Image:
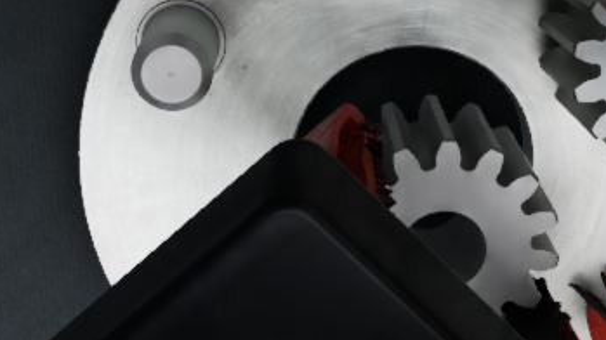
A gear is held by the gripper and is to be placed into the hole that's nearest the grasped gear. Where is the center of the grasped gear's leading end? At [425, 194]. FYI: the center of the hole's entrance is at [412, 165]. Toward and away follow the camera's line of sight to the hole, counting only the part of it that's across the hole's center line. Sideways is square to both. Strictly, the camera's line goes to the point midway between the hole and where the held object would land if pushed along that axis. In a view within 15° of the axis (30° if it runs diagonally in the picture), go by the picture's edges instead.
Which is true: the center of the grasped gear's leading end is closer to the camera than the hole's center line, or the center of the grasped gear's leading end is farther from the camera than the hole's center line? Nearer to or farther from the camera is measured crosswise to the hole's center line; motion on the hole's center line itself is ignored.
farther
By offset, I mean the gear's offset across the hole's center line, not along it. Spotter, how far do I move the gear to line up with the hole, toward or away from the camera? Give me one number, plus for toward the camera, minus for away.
+2.9 mm
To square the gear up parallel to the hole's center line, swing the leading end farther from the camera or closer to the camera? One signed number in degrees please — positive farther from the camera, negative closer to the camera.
1
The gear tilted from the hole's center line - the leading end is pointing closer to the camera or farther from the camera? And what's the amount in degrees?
1° closer
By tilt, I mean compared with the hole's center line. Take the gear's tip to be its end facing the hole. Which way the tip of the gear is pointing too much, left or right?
It points too much to the right.
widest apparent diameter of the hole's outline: 242 px
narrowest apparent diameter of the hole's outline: 225 px
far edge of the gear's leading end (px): [461, 281]
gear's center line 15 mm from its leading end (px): [435, 226]
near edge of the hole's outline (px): [367, 56]
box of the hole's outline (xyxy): [292, 47, 530, 275]
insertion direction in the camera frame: [-0.08, -0.27, 0.96]
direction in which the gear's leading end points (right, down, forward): [-0.06, -0.30, 0.95]
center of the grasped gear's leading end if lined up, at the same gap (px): [419, 182]
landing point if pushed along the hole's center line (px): [418, 176]
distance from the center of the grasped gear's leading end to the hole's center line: 2.9 mm
